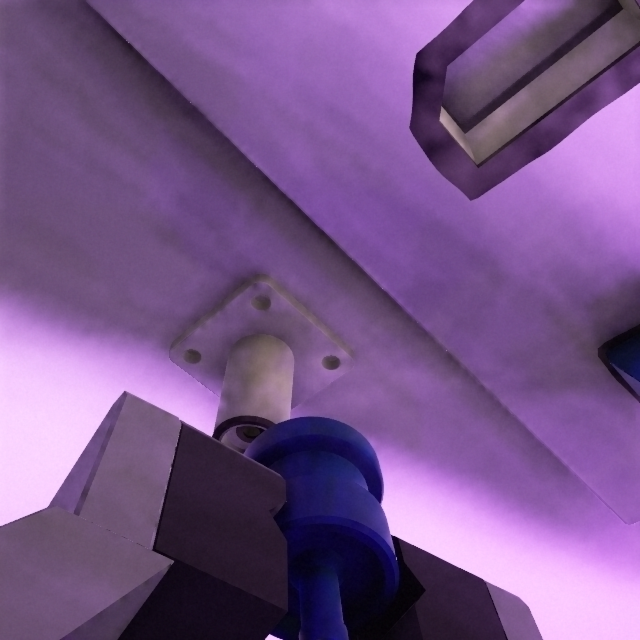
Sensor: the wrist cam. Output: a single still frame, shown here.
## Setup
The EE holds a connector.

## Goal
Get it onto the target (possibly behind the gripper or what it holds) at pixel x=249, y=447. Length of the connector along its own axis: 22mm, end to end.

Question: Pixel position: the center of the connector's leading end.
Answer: (308, 476)

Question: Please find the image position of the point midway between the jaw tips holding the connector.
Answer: (284, 543)

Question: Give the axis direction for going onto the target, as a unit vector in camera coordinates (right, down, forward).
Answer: [0.02, -0.59, 0.81]

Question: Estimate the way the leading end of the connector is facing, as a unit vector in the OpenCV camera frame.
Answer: [-0.07, -0.37, 0.93]

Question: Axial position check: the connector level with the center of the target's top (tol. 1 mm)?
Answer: no

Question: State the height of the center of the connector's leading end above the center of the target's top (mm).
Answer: 8

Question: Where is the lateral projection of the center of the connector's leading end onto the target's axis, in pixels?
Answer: (241, 504)

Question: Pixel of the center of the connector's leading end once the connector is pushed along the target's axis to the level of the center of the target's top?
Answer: (311, 419)

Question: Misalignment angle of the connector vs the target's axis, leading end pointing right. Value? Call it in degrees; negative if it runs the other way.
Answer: -4

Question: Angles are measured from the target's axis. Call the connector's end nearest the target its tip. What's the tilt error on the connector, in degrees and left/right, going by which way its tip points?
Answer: 4° left

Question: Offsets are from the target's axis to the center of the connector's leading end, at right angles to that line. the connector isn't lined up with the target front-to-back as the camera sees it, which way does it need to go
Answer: back, away from the camera

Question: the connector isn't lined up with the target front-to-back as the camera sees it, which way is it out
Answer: forward, toward the camera

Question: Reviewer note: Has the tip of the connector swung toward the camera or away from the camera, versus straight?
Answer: The tip has swung 15° away from the camera.

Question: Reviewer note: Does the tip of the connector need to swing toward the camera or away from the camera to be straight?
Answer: The tip needs to swing 15° toward the camera.
